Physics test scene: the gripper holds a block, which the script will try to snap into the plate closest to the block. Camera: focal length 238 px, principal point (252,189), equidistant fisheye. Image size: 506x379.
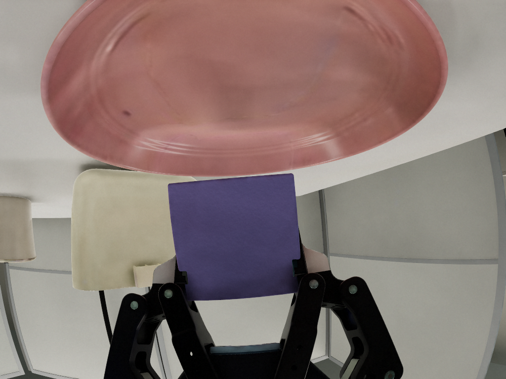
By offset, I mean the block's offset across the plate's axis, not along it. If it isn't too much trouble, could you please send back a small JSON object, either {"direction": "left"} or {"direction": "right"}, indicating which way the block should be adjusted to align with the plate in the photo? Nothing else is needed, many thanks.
{"direction": "right"}
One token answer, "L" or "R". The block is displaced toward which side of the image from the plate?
L
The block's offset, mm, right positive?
-10.7 mm
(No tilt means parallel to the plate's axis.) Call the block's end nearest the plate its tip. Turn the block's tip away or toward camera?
away
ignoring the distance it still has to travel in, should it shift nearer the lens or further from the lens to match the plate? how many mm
nearer the lens, 18.0 mm
